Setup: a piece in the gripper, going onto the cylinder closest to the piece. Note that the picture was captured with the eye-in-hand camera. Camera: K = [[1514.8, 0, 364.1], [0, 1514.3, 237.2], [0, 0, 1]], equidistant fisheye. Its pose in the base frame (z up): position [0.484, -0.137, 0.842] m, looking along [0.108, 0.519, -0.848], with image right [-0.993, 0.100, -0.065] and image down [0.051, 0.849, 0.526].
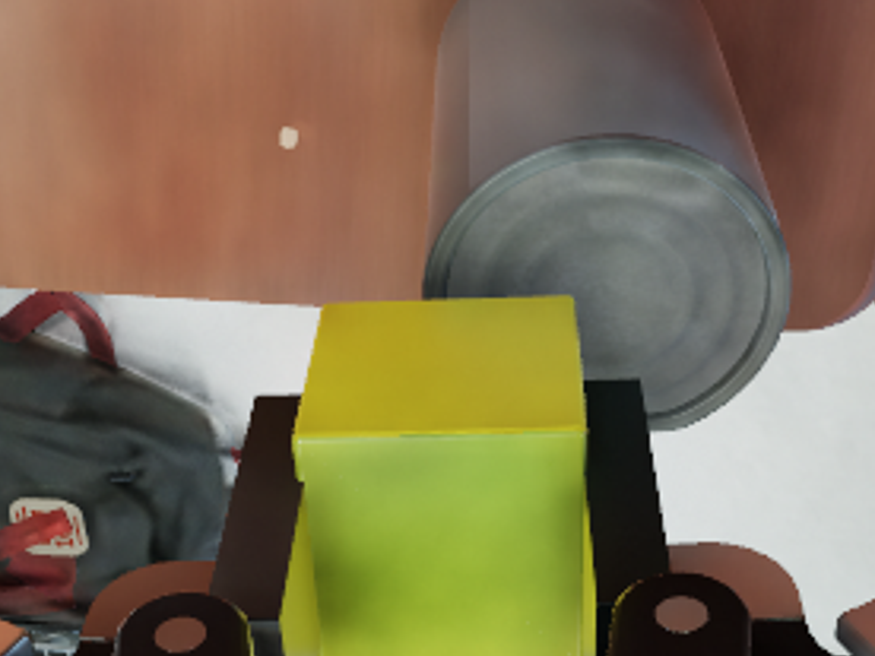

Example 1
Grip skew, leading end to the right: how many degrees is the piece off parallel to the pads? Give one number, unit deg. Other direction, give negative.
1
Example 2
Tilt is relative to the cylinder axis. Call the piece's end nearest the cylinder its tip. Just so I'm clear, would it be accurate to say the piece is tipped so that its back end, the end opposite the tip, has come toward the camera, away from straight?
Yes
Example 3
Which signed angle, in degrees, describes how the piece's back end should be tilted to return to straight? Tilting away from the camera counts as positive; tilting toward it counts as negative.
+7°
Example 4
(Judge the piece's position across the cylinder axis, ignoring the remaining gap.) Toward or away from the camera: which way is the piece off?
Away from the camera
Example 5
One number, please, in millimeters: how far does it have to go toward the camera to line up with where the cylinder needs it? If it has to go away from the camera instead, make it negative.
+11 mm
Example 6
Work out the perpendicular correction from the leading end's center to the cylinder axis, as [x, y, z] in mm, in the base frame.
[-18.6, -11.2, 0.0]
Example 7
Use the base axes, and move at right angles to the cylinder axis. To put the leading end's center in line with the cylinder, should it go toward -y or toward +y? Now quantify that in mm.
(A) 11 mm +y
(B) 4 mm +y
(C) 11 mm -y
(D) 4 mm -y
C
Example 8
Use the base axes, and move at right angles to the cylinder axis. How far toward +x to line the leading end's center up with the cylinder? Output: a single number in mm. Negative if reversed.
-19
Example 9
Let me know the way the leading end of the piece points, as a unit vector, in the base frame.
[0.00, 0.11, -0.99]
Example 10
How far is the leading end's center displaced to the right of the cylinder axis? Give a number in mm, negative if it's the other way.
-19
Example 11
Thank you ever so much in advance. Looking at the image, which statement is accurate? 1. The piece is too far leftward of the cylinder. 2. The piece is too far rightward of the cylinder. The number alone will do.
1
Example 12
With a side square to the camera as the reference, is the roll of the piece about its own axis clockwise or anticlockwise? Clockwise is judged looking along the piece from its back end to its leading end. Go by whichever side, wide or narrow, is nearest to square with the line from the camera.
Anticlockwise
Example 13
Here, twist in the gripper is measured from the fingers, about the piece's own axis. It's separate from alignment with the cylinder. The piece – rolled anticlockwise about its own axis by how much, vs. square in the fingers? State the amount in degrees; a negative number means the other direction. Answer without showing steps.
0
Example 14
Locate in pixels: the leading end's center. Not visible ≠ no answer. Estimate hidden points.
[453, 410]
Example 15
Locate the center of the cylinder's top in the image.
[607, 299]
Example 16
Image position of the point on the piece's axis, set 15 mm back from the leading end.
[449, 482]
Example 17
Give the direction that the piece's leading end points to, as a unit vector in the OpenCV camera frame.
[0.08, -0.43, 0.90]
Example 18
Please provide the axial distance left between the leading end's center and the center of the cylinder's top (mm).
5
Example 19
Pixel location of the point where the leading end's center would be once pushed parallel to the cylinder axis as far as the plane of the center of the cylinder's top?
[454, 383]
